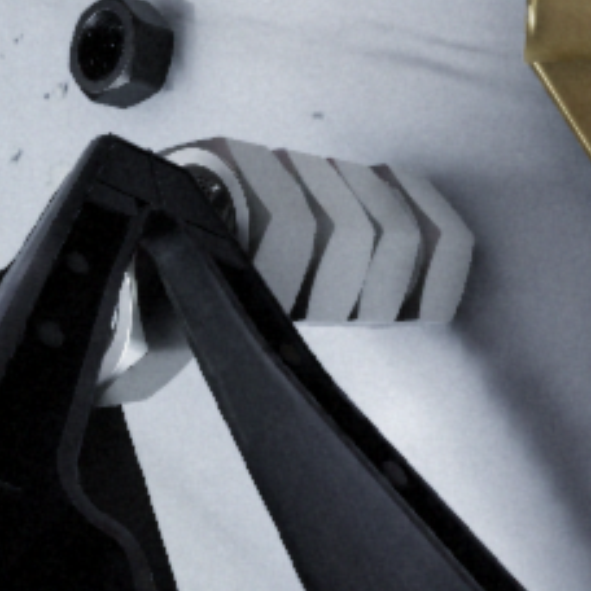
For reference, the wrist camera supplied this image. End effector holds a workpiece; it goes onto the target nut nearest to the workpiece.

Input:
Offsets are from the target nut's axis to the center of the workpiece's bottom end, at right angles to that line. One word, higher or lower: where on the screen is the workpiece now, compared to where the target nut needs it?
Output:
lower
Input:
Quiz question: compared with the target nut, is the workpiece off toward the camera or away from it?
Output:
Away from it
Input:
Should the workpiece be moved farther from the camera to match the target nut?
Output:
No
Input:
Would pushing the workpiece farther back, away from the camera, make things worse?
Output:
Yes
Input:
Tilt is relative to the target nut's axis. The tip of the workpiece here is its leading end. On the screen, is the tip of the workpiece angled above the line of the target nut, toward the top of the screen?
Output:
Yes
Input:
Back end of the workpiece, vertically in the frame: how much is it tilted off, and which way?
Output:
5.4°, down
